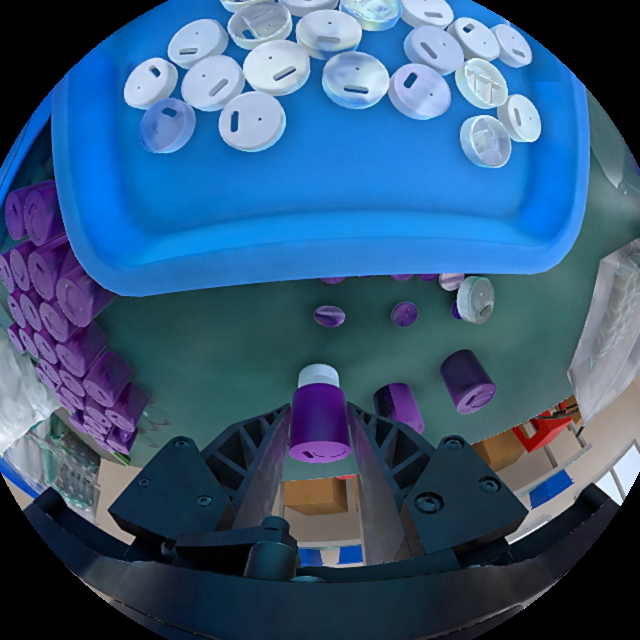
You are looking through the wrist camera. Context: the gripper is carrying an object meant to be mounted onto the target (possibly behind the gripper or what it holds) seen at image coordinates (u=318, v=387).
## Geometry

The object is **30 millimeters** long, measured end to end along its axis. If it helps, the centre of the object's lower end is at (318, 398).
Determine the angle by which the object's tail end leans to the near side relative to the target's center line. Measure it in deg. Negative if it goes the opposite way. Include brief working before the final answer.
If it were straight, the object would be seen about 52° from end-on
It's seen about 56° from end-on
Its tail end leans 56 - 52 = 4° to the far side, so its leading end points to the near side
Final answer: -4
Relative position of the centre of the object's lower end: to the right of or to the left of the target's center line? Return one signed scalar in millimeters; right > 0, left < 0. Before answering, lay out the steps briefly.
Leading end at (318, 398), target at (318, 387)
Gap along the axis ≈ 11.8 mm
Pushed straight on, it lands at (318, 381)
Its miss has a component of 0.7 px left
Scale that way ≈ 1.82 px/mm
Offset = 0.7 / 1.82 = 0.4 mm
Final answer: -0.4
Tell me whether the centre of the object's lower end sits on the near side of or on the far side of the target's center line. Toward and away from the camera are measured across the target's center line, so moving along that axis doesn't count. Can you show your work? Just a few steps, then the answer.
Leading end at (318, 398), target at (318, 387)
Gap along the axis ≈ 11.8 mm
Pushed straight on, it lands at (318, 381)
Its miss has a component of 6.1 px to the near side
Scale that way ≈ 1.18 px/mm
Offset = 6.1 / 1.18 = 5.2 mm
Final answer: Near side
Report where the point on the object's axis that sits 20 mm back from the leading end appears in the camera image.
(319, 433)
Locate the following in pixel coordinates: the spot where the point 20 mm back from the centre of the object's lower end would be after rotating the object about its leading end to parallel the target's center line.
(319, 432)
